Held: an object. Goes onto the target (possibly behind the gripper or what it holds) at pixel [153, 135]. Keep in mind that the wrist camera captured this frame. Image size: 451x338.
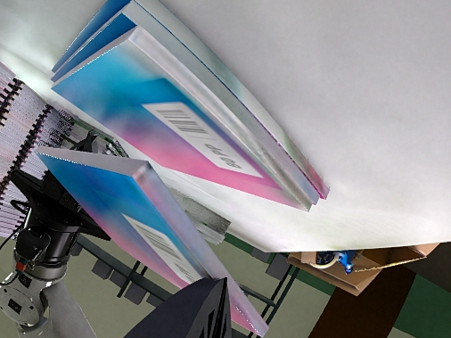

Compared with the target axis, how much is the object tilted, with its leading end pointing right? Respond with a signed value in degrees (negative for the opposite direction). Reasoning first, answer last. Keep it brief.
Leading end at (130, 224)
10 mm back along its center line: (121, 234)
If it were straight, that would be at (123, 236)
The difference has a component of 3.3 px left
At about 1.39 px/mm, that's 3.3 / 1.39 = 2.4 mm
Its tail end leans asin(2.4 / 10) = 14° that way, so its leading end points right
=> +14

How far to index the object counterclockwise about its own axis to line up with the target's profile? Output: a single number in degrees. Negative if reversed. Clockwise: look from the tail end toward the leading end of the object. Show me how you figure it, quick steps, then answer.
Across its leading end, its midline runs from (67, 149) to (178, 276)
Matched to the target, that would run from (67, 149) to (179, 277)
So it's rolled about 1° clockwise
=> +1

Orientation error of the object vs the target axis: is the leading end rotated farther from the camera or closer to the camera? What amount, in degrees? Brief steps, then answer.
If it were straight, the object would be seen about 95° from end-on
It's seen about 81° from end-on
Its tail end leans 95 - 81 = 14° closer to the camera, so its leading end points farther from the camera
=> 14° farther
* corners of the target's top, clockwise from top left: (50, 88), (127, 37), (309, 212), (162, 166)
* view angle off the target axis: 78°
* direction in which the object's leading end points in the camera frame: [0.63, -0.68, 0.37]
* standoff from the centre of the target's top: 65.1 mm
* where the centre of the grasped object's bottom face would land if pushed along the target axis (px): (174, 147)
